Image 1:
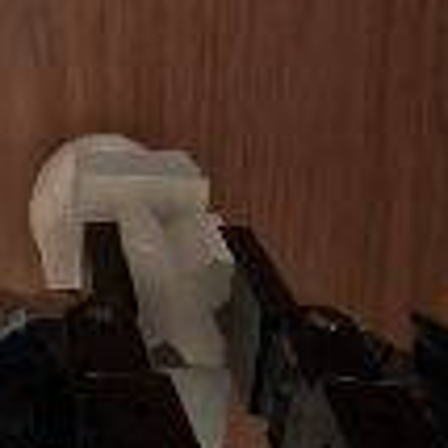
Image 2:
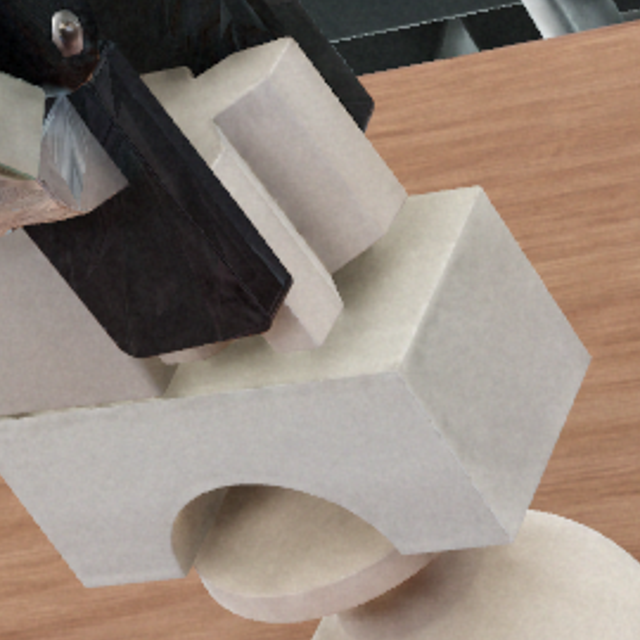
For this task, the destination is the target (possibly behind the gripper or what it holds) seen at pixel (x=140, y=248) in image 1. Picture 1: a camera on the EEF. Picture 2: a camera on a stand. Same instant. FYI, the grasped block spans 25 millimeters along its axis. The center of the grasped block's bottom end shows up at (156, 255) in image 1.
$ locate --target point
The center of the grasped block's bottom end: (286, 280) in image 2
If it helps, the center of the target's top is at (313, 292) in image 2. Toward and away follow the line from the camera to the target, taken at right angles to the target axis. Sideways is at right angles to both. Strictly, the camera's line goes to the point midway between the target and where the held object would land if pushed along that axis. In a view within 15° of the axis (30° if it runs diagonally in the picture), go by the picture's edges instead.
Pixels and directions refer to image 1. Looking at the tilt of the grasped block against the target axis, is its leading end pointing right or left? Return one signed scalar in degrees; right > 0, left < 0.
1
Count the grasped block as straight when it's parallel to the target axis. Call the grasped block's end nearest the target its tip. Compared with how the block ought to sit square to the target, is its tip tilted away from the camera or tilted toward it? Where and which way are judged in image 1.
Toward it
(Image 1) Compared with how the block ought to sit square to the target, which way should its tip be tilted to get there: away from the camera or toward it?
Away from the camera
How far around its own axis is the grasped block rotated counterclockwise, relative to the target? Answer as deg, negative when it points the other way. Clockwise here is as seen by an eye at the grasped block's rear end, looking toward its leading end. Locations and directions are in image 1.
-6
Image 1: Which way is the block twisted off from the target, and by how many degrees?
Clockwise, 6°
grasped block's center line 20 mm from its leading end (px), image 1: (170, 298)
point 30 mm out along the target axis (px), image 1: (159, 303)
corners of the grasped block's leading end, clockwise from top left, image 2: (253, 213), (411, 193), (321, 350), (162, 366)
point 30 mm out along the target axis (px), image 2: (184, 99)
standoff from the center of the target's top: 5 mm
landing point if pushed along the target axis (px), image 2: (306, 310)
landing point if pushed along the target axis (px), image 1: (153, 248)
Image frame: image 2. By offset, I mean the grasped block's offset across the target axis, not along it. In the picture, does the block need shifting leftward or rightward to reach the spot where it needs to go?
It needs shifting rightward.
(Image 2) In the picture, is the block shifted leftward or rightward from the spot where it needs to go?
It's shifted leftward.
